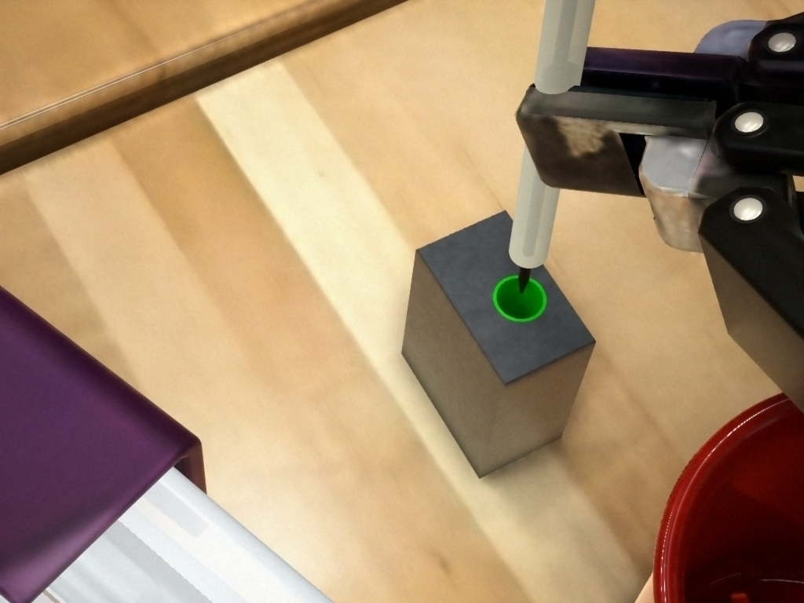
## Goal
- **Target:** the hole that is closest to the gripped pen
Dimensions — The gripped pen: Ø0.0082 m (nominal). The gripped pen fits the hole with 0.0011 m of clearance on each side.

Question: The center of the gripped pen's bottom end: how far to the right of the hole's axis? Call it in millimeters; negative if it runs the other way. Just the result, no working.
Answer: 0.0

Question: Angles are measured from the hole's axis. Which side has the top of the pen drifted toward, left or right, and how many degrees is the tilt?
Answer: Left, 3°

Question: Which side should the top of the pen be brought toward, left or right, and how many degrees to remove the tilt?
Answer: Right, 3°

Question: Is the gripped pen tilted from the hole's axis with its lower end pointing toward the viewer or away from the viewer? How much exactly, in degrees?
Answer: 1° toward
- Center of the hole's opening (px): x=519, y=298
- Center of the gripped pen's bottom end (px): x=521, y=292
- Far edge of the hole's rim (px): x=524, y=278
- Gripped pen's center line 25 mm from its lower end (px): x=532, y=228
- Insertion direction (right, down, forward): [-0.07, 0.50, 0.87]
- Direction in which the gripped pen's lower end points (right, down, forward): [-0.02, 0.52, 0.85]
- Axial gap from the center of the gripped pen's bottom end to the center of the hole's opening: 2.3 mm
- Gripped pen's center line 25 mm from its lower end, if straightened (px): x=537, y=230
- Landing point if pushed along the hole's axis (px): x=520, y=297
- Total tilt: 3°
